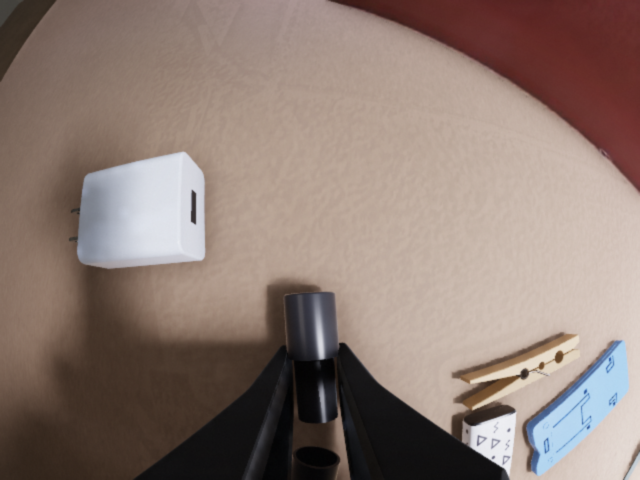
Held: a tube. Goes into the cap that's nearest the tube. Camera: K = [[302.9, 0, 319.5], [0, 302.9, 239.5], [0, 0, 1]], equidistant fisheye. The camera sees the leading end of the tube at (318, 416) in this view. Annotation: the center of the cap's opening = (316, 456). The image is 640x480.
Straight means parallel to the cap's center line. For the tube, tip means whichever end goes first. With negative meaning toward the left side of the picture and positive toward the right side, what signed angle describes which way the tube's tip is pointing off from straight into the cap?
+12.6°
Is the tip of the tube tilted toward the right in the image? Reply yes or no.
yes
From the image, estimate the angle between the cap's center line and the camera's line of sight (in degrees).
60.0°
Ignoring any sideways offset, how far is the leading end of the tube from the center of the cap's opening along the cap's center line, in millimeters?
18.1 mm
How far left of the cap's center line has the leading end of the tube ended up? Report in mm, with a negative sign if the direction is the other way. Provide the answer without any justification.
2.0
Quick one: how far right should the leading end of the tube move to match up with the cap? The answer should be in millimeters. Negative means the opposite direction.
2.0
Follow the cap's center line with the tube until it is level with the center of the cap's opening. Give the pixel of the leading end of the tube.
(310, 458)
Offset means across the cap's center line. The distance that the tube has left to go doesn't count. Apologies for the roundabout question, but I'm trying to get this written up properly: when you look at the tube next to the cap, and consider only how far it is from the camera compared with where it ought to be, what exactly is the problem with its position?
It's too close to the camera
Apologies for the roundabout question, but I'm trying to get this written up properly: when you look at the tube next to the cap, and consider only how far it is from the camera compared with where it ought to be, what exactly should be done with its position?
Move it farther from the camera
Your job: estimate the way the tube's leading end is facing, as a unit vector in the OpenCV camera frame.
[0.07, 0.97, -0.22]
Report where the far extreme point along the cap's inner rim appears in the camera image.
(318, 447)
